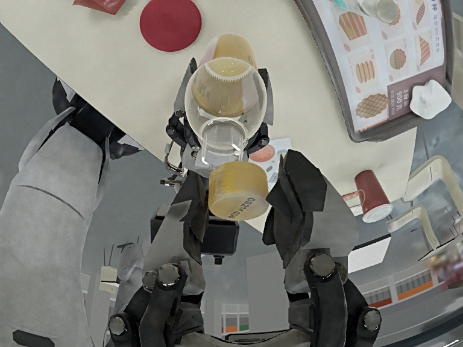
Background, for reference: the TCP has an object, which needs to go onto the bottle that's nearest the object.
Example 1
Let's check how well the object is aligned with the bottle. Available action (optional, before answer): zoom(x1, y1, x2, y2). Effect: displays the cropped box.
zoom(190, 120, 300, 230)
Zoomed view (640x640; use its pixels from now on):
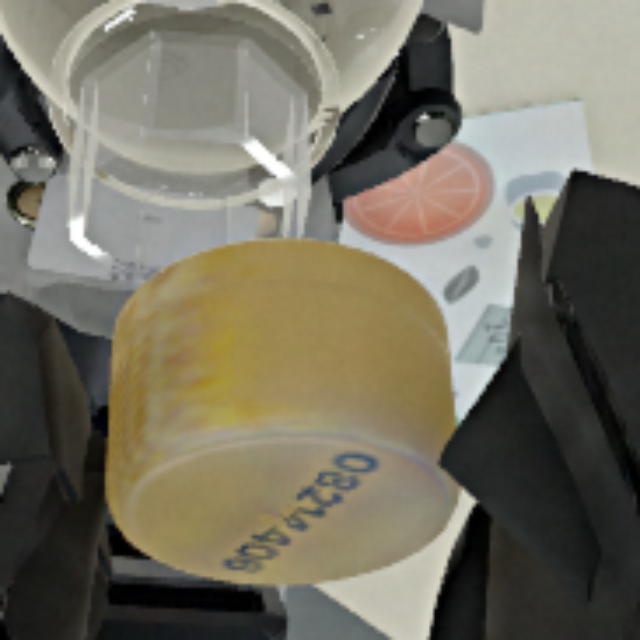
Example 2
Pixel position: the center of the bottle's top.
(186, 217)
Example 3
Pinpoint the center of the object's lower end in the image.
(280, 344)
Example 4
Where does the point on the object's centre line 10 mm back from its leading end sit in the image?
(282, 442)
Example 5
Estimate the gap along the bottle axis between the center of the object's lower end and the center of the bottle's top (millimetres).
14.0
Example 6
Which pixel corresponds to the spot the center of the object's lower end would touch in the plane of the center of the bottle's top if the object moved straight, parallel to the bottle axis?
(278, 226)
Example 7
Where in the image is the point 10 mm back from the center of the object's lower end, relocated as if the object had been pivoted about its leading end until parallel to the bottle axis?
(282, 441)
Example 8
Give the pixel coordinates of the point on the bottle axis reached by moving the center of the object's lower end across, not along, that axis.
(181, 335)
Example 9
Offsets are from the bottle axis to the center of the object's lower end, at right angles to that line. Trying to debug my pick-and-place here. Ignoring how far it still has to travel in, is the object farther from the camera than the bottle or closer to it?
Farther
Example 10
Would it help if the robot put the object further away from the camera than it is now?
No
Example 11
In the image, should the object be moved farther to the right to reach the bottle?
No
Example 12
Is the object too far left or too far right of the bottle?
right
